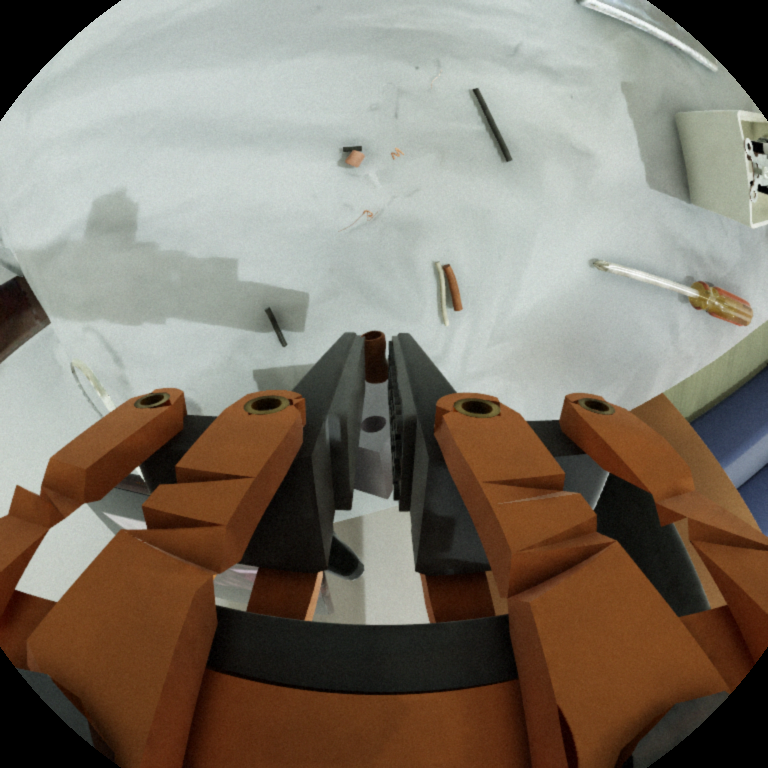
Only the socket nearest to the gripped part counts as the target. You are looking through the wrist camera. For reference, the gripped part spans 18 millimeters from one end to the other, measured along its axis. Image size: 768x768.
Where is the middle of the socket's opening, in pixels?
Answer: [373, 424]

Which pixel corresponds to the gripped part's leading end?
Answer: [377, 378]

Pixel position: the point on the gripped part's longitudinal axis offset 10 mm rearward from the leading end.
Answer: [374, 354]

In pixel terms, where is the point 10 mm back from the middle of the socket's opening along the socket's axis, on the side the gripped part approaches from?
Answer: [370, 405]

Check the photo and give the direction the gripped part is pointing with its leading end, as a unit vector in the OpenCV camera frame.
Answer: [0.09, 0.81, 0.58]

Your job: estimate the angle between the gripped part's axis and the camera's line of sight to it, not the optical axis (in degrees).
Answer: 55

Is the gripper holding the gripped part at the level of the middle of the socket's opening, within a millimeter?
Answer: No

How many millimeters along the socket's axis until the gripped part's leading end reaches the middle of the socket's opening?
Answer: 24.9 mm

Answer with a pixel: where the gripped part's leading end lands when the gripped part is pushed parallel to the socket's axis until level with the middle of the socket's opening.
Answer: [385, 429]

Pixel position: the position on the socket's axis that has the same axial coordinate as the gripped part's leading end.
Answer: [364, 374]

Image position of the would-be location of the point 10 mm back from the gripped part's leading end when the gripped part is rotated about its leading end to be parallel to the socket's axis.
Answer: [374, 354]

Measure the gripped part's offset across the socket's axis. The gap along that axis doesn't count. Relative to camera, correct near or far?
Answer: Far

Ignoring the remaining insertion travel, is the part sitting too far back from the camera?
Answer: No.

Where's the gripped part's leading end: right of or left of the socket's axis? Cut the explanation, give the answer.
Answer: Right

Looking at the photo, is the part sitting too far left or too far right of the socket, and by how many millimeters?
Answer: Too far right, 4.4 mm
